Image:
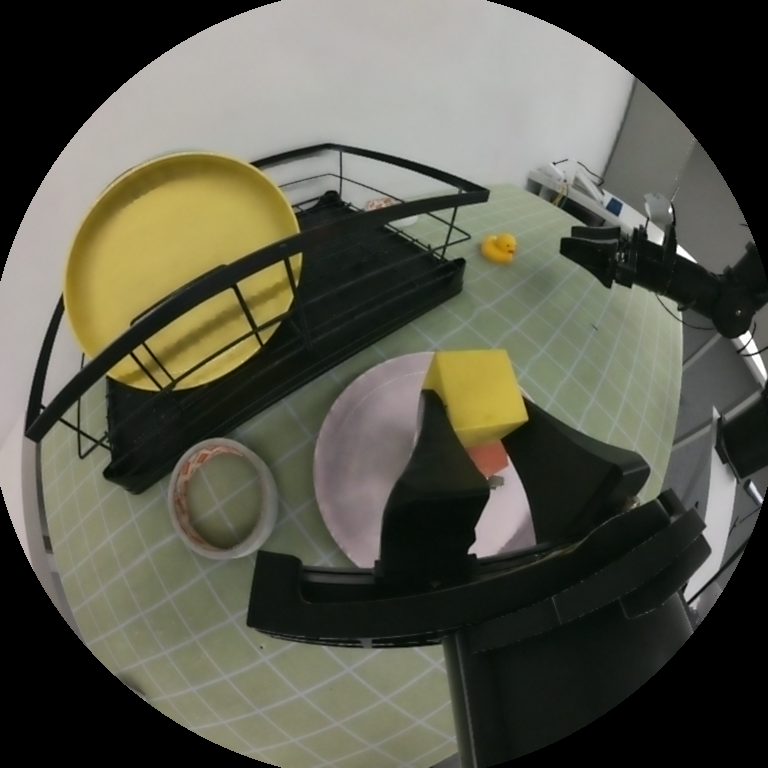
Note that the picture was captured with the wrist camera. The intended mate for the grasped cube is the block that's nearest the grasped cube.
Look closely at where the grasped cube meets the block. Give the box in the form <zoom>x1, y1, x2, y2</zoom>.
<zoom>370, 350, 550, 530</zoom>
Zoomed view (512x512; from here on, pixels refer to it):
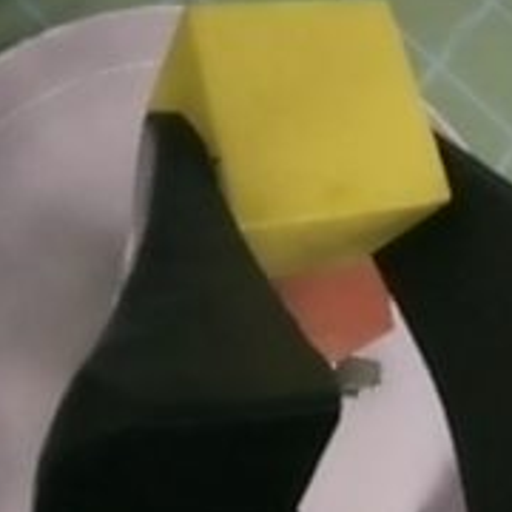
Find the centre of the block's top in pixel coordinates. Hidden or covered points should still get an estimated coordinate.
(301, 248)
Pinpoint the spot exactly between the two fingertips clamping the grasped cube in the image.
(277, 162)
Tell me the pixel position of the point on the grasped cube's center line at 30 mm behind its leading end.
(310, 113)
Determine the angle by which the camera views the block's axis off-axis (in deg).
28.3°
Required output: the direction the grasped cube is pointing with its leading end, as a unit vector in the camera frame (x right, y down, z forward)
[-0.05, 0.45, 0.89]
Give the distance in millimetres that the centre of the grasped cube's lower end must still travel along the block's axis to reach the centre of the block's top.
10.6 mm
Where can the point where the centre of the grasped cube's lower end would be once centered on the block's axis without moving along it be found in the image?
(321, 228)
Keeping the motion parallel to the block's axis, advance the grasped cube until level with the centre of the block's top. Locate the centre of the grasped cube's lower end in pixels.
(235, 209)
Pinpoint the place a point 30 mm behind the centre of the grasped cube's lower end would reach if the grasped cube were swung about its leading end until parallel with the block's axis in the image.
(307, 102)
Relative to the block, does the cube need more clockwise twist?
Yes.
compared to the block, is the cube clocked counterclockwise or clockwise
counterclockwise
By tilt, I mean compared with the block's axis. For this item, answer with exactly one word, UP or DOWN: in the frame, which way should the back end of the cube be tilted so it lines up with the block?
UP
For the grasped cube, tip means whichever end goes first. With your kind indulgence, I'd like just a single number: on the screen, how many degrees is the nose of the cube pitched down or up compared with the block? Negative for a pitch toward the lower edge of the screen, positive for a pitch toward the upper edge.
+3.3°
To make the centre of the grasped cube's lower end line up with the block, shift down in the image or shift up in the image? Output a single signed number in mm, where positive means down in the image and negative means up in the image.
+8.4
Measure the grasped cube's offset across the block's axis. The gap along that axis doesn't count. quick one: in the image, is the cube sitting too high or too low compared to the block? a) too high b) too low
a
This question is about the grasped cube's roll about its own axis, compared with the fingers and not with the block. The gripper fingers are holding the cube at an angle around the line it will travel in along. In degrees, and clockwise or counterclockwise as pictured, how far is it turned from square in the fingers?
5.8 degrees, counterclockwise
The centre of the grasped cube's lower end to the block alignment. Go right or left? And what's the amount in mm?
Right, 12.3 mm
